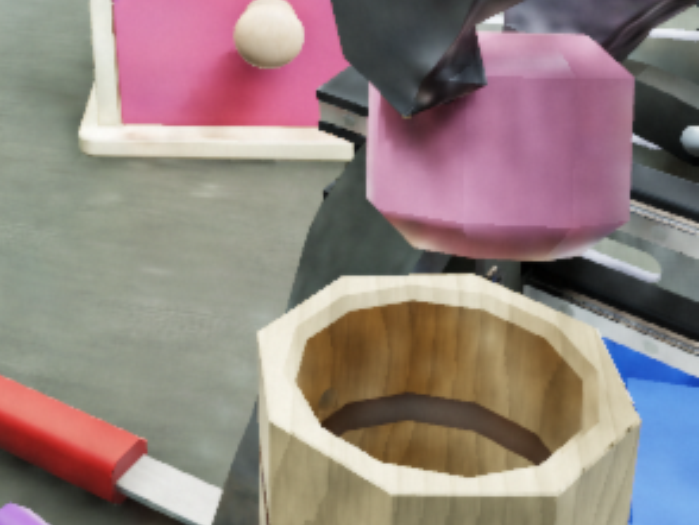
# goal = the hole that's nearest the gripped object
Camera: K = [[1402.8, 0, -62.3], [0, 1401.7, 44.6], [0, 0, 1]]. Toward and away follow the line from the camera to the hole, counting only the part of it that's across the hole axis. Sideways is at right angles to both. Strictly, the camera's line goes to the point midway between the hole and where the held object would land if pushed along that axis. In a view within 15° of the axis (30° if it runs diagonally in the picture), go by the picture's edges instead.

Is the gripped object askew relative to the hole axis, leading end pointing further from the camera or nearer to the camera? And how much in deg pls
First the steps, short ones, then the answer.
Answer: If it were straight, the gripped object would be seen about 58° from end-on
It's seen about 81° from end-on
Its tail end leans 81 - 58 = 23° further from the camera, so its leading end points nearer to the camera
Answer: Nearer, 23 deg
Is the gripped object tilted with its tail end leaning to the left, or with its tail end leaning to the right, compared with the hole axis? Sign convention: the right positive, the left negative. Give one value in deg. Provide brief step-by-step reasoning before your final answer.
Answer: Leading end at [489, 246]
20 mm back along its center line: [495, 75]
If it were straight, that would be at [499, 94]
The difference has a component of 4.2 px to the left
At about 9.44 px/mm, that's 4.2 / 9.44 = 0.4 mm
Its tail end leans asin(0.4 / 20) = 1° that way, so its leading end points to the right
Answer: -1
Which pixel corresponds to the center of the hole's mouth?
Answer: [438, 374]
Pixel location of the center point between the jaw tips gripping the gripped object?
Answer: [486, 104]
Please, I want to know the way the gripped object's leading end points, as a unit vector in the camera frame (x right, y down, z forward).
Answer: [-0.02, 1.00, 0.03]
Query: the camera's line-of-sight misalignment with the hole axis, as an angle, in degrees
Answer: 53 deg
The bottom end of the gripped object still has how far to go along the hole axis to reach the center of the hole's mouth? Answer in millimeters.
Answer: 18.4 mm
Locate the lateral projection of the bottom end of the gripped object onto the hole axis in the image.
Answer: [444, 247]
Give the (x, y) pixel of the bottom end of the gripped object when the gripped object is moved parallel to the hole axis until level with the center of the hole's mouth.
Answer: [481, 373]
